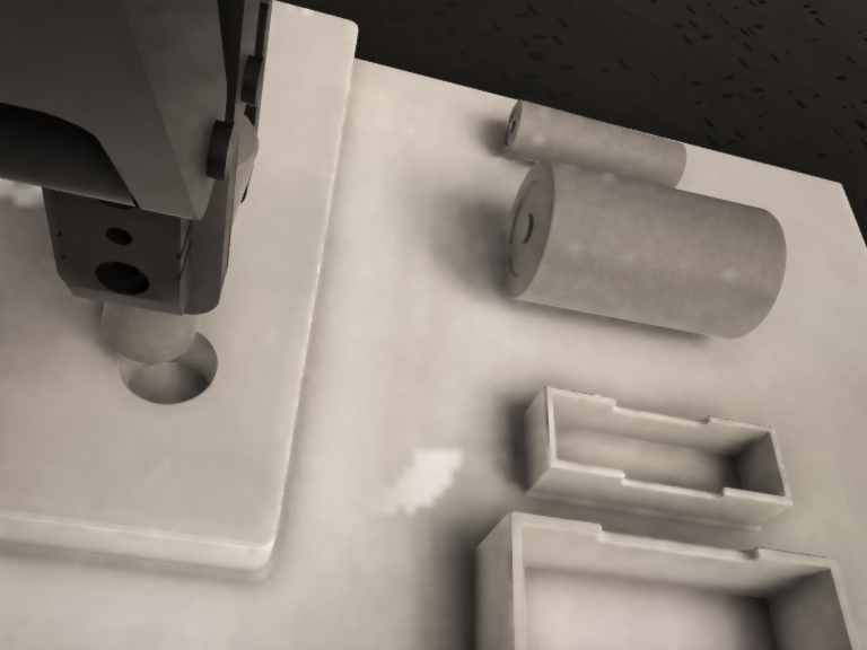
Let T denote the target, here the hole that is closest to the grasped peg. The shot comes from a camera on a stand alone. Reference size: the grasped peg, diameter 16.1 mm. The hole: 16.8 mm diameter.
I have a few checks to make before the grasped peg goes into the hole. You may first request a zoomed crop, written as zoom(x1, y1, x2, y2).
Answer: zoom(0, 240, 270, 510)
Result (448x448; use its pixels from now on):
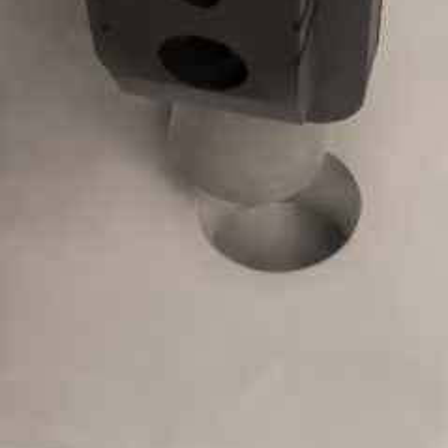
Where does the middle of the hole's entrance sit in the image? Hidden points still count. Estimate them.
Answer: x=280, y=202
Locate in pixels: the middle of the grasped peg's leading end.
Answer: x=248, y=143
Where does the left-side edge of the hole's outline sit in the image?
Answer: x=196, y=205
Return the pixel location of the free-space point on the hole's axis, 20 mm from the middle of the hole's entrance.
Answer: x=280, y=93
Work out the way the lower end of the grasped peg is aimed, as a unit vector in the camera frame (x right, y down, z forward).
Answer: [-0.41, 0.54, 0.74]
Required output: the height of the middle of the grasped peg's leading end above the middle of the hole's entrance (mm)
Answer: 2.1 mm
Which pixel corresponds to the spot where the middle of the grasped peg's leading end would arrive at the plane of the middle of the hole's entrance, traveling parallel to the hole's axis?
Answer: x=248, y=153
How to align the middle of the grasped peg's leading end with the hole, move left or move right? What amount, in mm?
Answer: Right, 3.2 mm
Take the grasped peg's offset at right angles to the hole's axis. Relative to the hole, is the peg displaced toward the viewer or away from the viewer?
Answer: Away from the viewer
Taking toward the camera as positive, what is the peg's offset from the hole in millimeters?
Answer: -6.4 mm
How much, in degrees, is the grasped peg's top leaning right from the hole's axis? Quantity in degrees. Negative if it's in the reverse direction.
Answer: 9
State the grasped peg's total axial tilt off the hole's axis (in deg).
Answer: 9°
